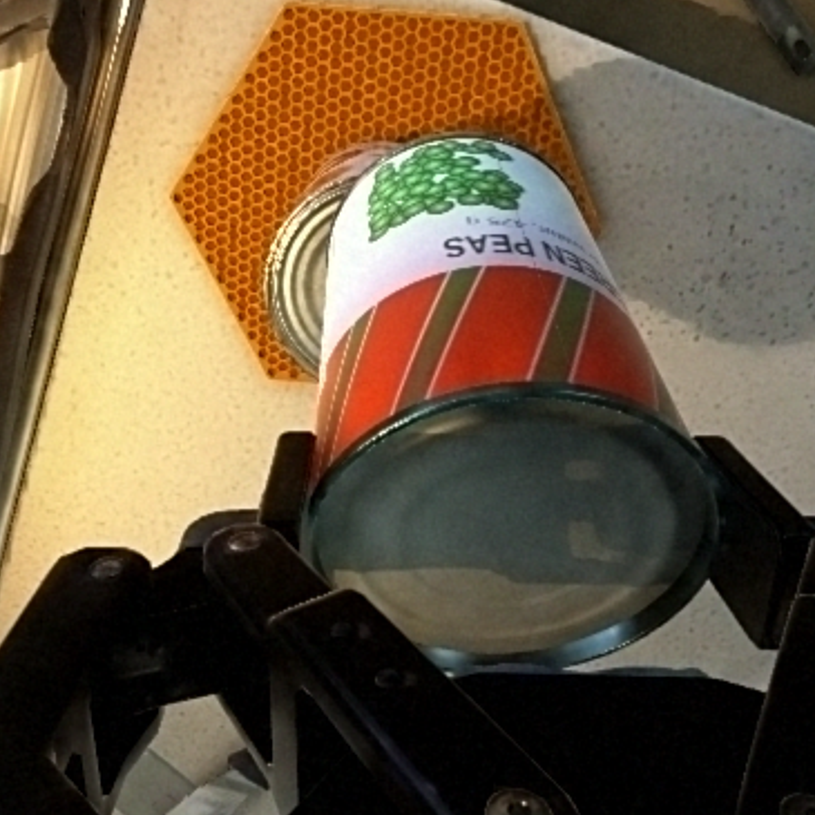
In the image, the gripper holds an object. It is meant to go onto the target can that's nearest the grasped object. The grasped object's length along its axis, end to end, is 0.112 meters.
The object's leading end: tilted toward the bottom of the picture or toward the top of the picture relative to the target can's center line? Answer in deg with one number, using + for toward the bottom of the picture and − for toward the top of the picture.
-16

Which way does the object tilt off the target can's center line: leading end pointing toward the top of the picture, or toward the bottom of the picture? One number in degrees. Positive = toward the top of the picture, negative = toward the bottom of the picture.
16
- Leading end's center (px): [454, 255]

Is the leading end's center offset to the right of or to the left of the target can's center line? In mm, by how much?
Right, 21.8 mm

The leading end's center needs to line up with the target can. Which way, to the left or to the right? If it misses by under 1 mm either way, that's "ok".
Left
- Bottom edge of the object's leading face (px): [446, 359]
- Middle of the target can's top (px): [379, 292]
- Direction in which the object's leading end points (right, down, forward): [0.01, -0.58, 0.82]

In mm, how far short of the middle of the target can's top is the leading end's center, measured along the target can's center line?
Unclear from this far: roughly 0 to 17 mm. A closer look would help.

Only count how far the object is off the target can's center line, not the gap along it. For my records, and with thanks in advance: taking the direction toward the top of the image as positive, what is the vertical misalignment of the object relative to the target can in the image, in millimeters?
+15.0 mm

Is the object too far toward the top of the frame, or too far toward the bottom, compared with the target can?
Too far toward the top
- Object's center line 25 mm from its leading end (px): [462, 300]

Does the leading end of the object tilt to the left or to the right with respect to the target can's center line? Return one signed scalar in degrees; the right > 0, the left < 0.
-1
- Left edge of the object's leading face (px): [326, 255]
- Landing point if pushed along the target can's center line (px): [450, 245]
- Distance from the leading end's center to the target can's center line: 26.4 mm
